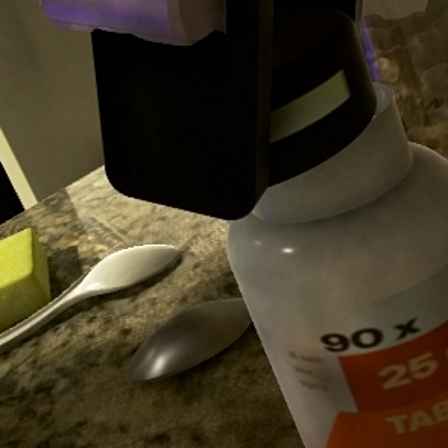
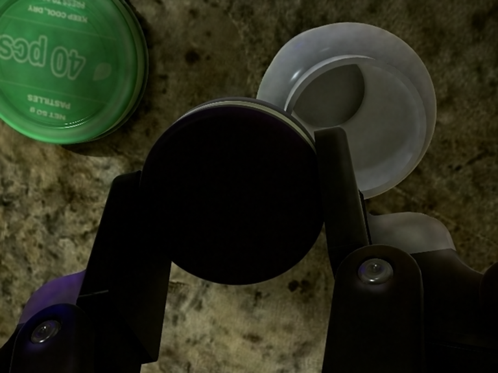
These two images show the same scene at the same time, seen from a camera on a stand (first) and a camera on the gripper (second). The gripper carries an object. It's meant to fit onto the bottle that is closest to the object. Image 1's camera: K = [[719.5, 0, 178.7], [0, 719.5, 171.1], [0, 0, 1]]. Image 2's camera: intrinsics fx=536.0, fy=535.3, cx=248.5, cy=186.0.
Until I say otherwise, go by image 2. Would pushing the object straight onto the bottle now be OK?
Not yet. Tilt the object's tail end 3° up in the image, pivoting on its leading end. Shift the object 27.0 mm right and 11.1 mm up in the image. Then guide it straight on.

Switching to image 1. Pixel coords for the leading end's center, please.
[253, 137]

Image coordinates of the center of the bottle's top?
[306, 118]

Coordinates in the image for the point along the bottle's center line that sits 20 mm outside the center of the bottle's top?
[274, 23]

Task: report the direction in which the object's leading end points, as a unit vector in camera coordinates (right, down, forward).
[0.36, 0.86, 0.37]

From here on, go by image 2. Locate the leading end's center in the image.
[238, 182]

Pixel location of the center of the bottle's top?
[353, 129]

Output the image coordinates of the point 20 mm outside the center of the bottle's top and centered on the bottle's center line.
[365, 146]

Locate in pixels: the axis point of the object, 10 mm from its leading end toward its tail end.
[233, 196]

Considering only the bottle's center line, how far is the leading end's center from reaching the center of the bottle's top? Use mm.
9.1 mm

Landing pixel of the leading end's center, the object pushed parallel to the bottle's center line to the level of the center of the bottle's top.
[242, 172]

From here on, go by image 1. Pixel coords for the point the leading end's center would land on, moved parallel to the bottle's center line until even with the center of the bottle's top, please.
[271, 186]

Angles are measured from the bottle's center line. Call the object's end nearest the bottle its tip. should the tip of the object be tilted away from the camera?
no

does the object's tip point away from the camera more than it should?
yes

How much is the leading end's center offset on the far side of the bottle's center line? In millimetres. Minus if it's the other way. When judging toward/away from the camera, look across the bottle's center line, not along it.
-27.4

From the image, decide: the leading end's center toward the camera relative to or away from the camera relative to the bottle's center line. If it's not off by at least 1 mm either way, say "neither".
toward

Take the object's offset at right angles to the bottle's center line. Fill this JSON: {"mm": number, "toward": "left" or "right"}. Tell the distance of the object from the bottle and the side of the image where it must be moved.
{"mm": 10.0, "toward": "right"}
